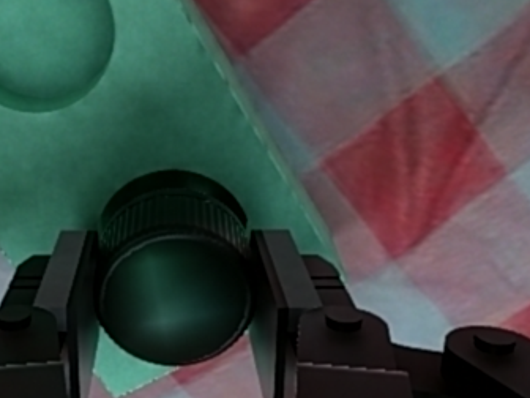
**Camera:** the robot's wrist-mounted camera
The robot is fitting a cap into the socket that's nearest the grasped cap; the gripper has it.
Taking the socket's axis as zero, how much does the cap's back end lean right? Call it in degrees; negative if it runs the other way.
+1
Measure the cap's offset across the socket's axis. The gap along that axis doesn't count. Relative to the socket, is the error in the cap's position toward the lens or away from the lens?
Away from the lens
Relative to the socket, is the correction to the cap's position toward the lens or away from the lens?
Toward the lens
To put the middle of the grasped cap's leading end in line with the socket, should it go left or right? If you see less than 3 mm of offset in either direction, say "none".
none
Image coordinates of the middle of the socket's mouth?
[172, 241]
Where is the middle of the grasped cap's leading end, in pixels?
[174, 257]
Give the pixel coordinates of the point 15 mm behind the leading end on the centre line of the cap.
[174, 296]
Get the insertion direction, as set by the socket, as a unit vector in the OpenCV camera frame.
[0.07, -0.43, 0.90]
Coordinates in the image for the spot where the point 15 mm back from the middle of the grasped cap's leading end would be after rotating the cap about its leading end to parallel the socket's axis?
[172, 295]
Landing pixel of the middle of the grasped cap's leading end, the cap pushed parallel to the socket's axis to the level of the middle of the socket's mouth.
[174, 249]
